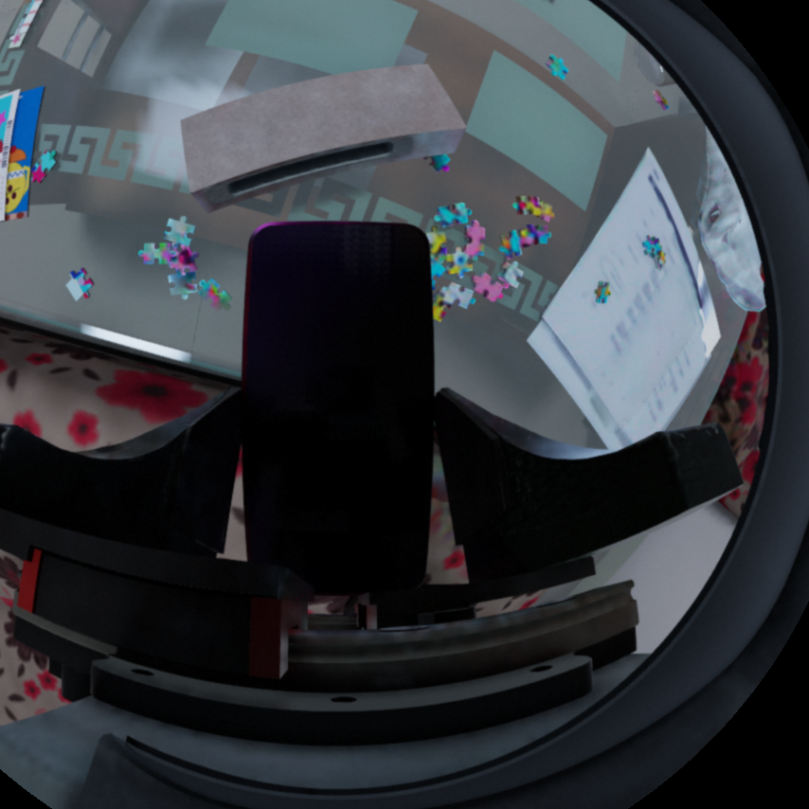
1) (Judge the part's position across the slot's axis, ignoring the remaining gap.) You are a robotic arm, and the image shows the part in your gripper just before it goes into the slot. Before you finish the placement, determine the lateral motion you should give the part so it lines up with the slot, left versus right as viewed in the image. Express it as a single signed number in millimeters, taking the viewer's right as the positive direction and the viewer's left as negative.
-4.2 mm

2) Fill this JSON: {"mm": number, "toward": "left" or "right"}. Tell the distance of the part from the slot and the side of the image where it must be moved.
{"mm": 4.2, "toward": "left"}

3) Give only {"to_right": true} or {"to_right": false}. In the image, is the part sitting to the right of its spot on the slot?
{"to_right": true}

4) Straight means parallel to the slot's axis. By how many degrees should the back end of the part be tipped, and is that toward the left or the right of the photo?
16.5°, toward the right.

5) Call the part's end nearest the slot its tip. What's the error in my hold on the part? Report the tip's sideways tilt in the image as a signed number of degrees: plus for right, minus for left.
16.5°

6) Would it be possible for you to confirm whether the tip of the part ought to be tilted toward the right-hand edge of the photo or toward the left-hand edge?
It ought to be tilted toward the left-hand edge.

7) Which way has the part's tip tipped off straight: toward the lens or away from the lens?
Away from the lens, by 3.6°.
